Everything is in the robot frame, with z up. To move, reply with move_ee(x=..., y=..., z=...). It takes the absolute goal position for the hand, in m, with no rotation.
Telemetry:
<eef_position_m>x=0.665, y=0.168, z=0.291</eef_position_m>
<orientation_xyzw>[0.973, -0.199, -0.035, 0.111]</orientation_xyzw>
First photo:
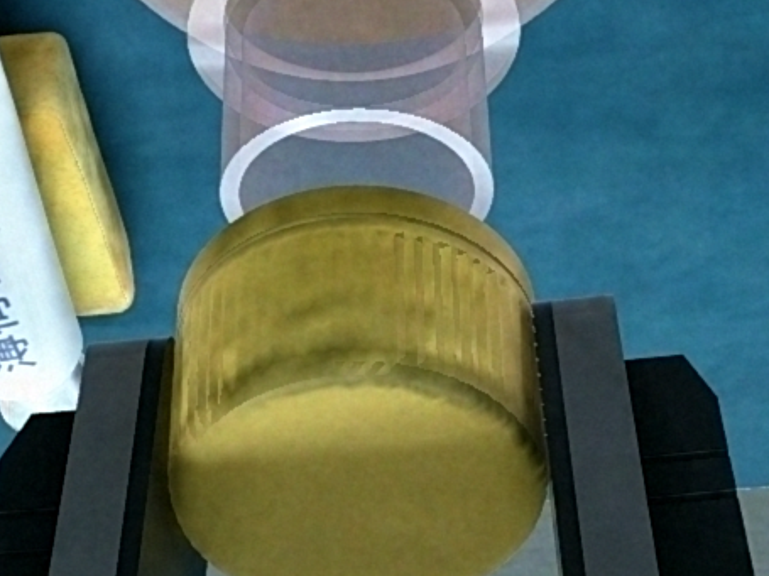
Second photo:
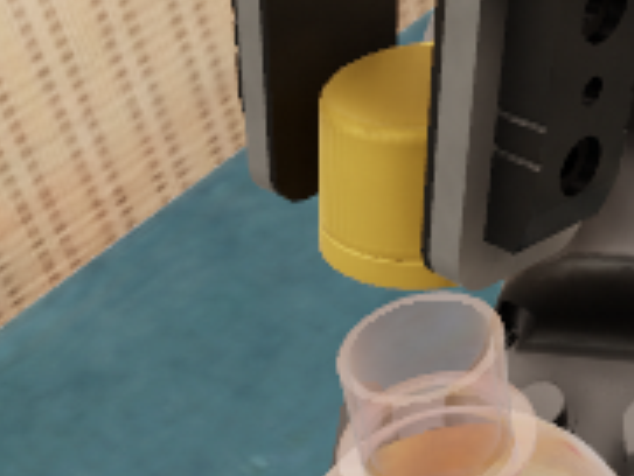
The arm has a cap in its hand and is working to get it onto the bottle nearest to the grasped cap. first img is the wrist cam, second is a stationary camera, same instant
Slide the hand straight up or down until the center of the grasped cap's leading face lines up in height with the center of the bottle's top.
move_ee(x=0.665, y=0.168, z=0.274)

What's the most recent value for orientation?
[0.973, -0.199, -0.035, 0.111]
